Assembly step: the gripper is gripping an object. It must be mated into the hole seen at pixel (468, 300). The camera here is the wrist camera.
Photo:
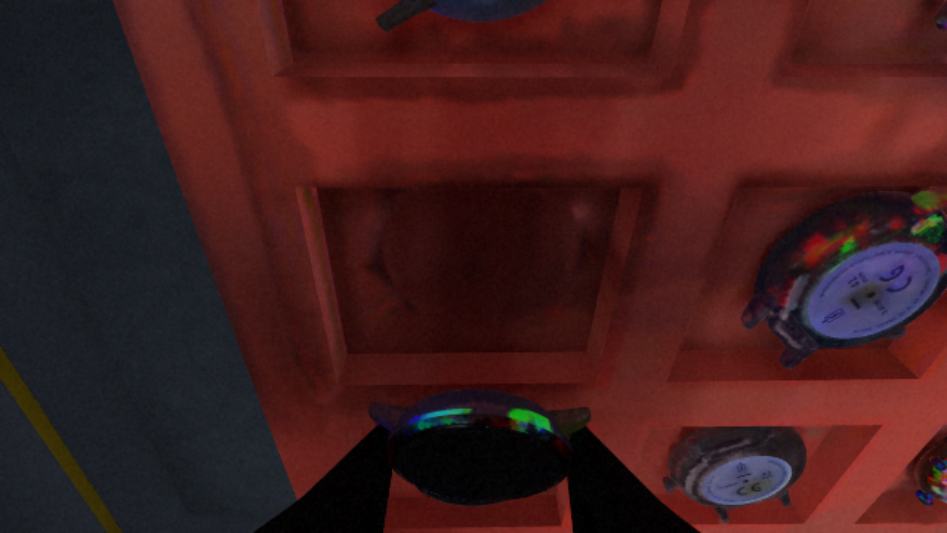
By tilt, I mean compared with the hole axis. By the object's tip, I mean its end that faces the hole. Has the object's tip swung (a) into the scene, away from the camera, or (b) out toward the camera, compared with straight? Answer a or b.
b
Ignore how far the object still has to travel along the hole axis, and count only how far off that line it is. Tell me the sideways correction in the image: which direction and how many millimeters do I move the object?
Left, 2.3 mm
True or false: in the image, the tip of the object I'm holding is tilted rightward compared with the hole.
True
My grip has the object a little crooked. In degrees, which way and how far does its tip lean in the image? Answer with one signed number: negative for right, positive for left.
-4°
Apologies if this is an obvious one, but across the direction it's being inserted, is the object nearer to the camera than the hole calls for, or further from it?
further
